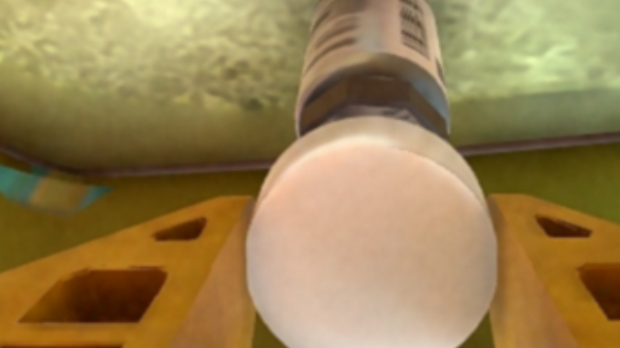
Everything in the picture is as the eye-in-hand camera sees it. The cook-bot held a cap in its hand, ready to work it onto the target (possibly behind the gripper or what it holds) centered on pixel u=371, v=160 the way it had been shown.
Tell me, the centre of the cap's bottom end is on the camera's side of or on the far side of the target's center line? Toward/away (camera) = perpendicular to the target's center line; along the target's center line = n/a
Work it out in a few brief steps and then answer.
Leading end at (370, 223), target at (371, 160)
Gap along the axis ≈ 20.8 mm
Pushed straight on, it lands at (372, 134)
Its miss has a component of 26.5 px towards the camera
Scale that way ≈ 4.64 px/mm
Offset = 26.5 / 4.64 = 5.7 mm
=> camera's side

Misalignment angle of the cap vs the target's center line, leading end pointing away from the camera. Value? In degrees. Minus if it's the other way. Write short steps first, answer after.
Leading end at (370, 223)
10 mm back along its center line: (371, 264)
If it were straight, that would be at (370, 280)
The difference has a component of 13.7 px towards the camera
At about 5.59 px/mm, that's 13.7 / 5.59 = 2.5 mm
Its rear end leans asin(2.5 / 10) = 14° that way, so its leading end points away from the camera
=> +14

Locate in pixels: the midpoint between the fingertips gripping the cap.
(371, 226)

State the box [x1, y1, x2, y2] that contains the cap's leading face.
[256, 115, 486, 325]

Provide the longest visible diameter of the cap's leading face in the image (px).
230 px

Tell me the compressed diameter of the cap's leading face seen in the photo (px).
209 px

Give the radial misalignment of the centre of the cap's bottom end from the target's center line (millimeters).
5.7 mm
